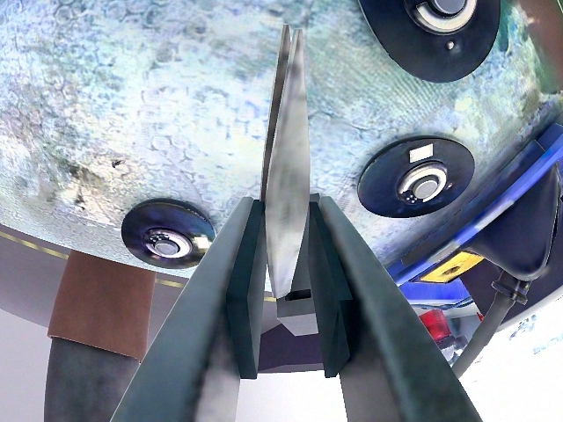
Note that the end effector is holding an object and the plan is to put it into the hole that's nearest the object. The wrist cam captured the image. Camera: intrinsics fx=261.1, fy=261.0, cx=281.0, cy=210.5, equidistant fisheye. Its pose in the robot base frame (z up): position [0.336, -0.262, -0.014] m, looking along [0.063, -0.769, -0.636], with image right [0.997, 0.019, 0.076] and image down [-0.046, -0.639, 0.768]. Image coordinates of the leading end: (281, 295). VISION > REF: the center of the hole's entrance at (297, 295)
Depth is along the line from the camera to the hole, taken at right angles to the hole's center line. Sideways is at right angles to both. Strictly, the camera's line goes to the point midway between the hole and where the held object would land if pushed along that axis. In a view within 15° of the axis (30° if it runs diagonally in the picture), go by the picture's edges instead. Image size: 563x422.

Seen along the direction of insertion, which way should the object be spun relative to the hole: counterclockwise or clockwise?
It should be spun clockwise.
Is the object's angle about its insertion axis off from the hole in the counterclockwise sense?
Yes.
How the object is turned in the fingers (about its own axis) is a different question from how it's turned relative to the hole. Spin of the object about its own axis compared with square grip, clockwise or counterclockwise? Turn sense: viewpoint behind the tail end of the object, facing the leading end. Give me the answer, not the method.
Counterclockwise
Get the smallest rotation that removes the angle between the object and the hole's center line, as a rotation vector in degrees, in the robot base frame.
[-1, 0, 14]
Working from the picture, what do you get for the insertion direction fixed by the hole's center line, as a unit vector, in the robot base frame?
[0.25, -0.97, 0.00]
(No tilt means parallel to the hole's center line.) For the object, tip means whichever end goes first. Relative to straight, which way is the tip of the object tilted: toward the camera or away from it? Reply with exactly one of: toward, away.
away
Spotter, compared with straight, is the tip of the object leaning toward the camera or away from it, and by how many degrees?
Away from the camera, 7°
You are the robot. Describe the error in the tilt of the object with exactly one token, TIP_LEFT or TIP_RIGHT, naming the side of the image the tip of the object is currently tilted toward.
TIP_LEFT
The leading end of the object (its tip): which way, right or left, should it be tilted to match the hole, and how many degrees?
Right, 12°
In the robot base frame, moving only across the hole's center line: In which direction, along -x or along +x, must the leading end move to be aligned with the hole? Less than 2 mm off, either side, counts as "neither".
+x
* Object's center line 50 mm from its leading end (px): (283, 247)
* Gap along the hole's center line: 3 mm
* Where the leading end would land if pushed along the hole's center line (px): (282, 296)
